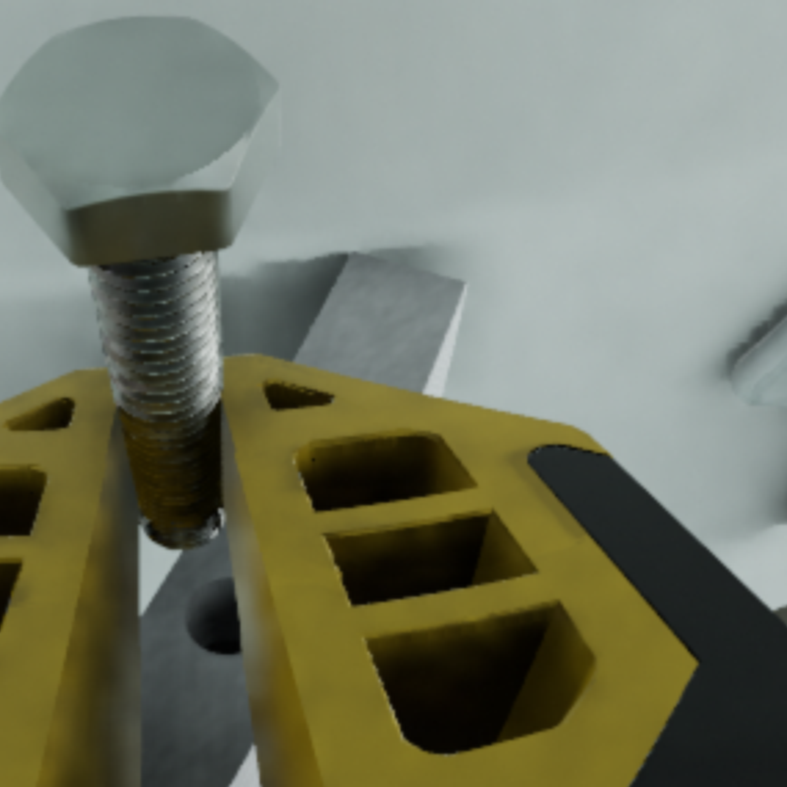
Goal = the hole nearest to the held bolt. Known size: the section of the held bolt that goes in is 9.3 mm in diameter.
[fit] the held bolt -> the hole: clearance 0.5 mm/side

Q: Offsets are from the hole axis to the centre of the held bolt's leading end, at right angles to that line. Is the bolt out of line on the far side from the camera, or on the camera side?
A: On the far side from the camera, 5 mm.
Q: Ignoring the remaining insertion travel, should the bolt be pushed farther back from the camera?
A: No.
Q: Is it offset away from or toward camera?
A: Away
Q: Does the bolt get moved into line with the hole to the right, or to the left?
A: right
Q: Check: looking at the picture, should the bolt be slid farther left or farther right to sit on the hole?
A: Farther right
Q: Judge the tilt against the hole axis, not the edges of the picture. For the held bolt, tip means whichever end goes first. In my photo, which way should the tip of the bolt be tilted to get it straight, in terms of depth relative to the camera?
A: Toward the camera
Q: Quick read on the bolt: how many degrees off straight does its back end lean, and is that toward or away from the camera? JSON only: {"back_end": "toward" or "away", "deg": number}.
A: {"back_end": "toward", "deg": 7}
